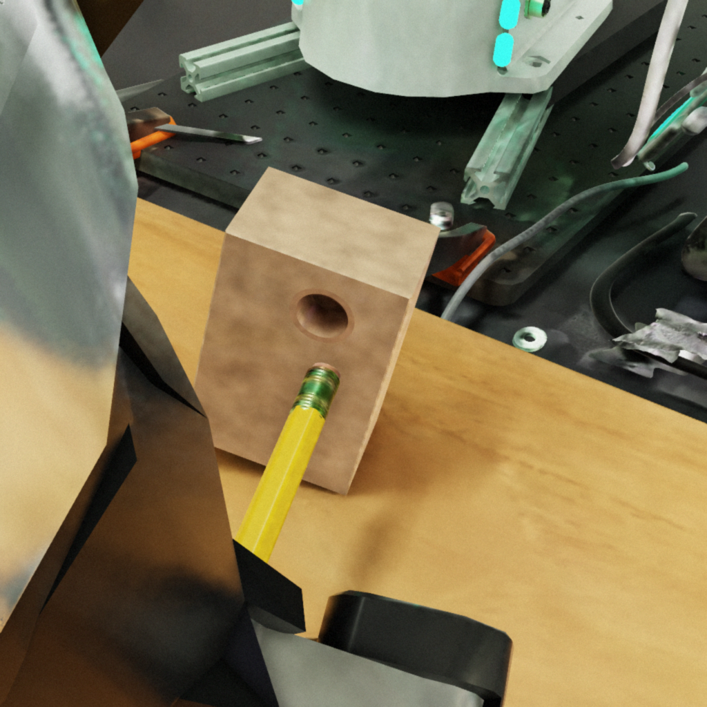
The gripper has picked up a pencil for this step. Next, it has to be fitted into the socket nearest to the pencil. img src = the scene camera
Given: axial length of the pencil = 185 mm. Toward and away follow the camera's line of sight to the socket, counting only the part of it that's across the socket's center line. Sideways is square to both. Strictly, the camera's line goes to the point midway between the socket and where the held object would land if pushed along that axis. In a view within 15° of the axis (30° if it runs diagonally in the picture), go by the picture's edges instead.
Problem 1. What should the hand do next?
Swing the pencil's tail end 2 deg left and 4 deg towards the camera, pivoting on its leading end. Shift the pencil 7 mm left and 6 mm towards the camera. Then push it straight in.
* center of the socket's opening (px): [321, 316]
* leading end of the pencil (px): [327, 368]
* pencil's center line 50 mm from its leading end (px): [266, 513]
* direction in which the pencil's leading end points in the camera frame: [0.26, -0.64, 0.73]
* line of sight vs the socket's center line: 38 deg
